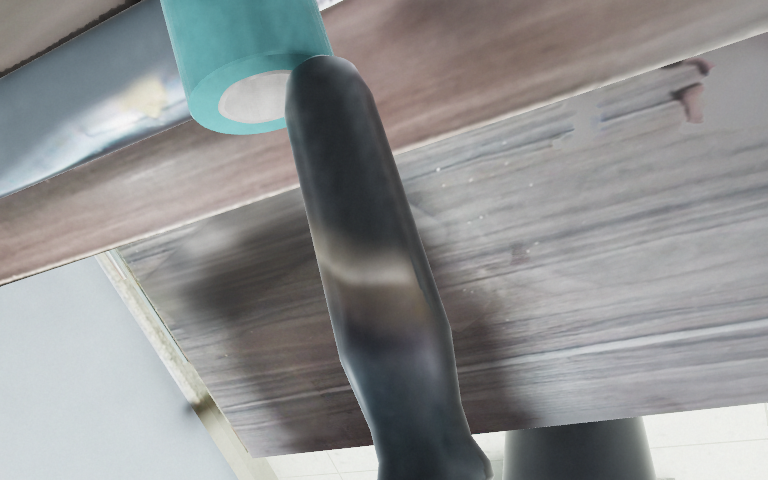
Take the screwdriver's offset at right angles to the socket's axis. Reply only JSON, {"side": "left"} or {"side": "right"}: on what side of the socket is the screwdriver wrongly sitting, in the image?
{"side": "right"}

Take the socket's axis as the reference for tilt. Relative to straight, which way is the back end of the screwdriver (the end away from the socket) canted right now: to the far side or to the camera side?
Camera side

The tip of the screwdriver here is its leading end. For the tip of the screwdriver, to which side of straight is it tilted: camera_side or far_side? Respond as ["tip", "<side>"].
["tip", "far_side"]

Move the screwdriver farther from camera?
Yes

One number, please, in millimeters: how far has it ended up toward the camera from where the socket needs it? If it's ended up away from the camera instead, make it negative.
+12 mm

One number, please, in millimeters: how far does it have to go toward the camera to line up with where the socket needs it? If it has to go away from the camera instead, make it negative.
-12 mm

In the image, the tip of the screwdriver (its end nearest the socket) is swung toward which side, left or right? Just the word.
right
